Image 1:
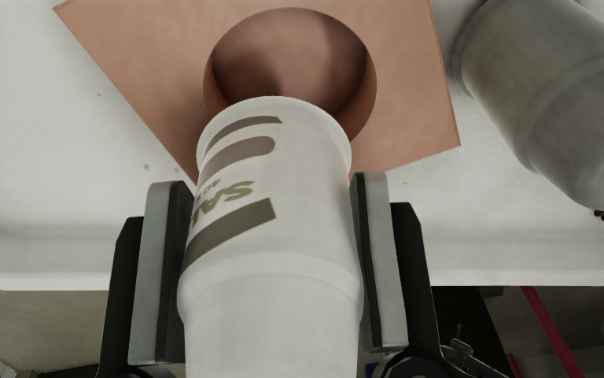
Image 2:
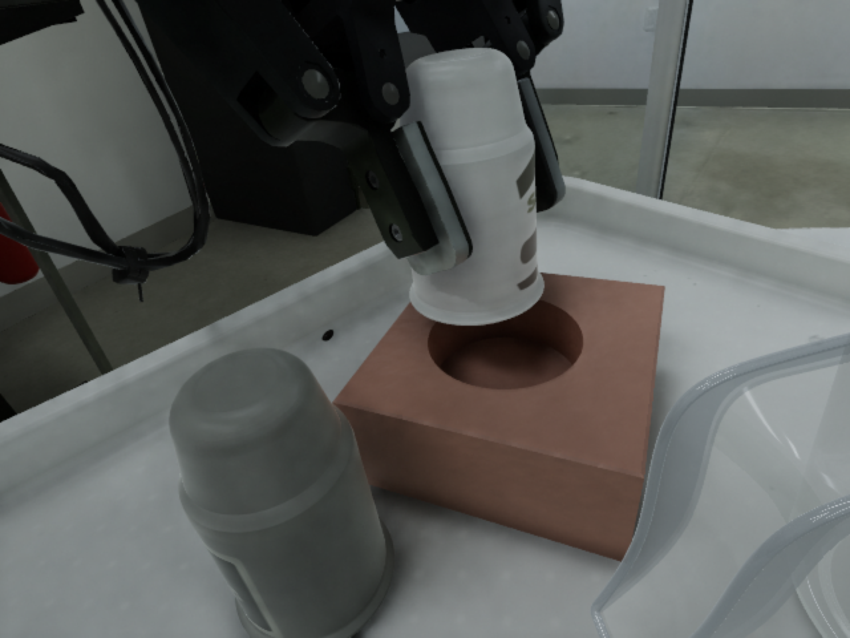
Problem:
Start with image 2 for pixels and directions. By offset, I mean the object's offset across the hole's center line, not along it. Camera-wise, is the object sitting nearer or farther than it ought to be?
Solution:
farther

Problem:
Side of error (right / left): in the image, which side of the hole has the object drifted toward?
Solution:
Left
